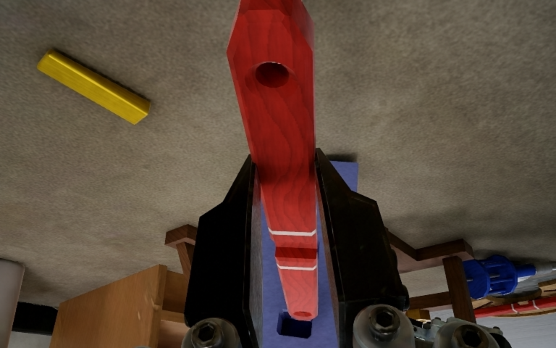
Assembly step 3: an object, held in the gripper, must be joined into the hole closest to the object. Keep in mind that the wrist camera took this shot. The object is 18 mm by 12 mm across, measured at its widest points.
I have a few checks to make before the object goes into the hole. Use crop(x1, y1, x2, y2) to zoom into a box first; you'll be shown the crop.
crop(250, 238, 360, 348)
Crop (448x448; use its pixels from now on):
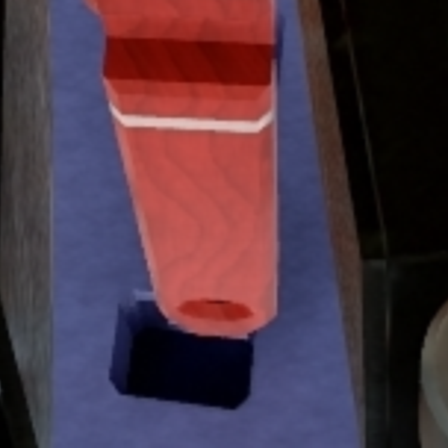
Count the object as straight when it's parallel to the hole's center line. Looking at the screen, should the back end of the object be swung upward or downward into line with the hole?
downward
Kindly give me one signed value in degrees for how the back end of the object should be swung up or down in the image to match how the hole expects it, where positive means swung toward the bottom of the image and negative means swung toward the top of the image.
+3°
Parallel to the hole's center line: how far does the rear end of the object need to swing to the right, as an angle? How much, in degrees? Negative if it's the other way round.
0
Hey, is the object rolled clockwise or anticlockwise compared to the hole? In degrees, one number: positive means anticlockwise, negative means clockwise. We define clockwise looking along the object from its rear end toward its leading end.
3
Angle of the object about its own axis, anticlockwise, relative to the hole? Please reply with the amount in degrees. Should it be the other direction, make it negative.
3
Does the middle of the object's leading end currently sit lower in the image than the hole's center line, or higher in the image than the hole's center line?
Higher
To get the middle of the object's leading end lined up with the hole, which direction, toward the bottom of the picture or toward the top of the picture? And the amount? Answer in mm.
Down, 7 mm
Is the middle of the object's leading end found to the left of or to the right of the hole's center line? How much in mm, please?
Right, 6 mm
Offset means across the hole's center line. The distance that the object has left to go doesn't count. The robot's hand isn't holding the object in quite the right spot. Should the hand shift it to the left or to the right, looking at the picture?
It should shift it to the left.
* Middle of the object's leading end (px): [220, 299]
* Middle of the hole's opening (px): [183, 348]
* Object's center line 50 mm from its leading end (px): [208, 200]
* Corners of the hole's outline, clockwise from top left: [121, 288], [257, 305], [247, 411], [107, 392]
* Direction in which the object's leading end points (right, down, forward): [0.08, 0.54, 0.84]
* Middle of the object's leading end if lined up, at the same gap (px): [182, 344]
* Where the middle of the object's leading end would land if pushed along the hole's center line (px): [221, 304]
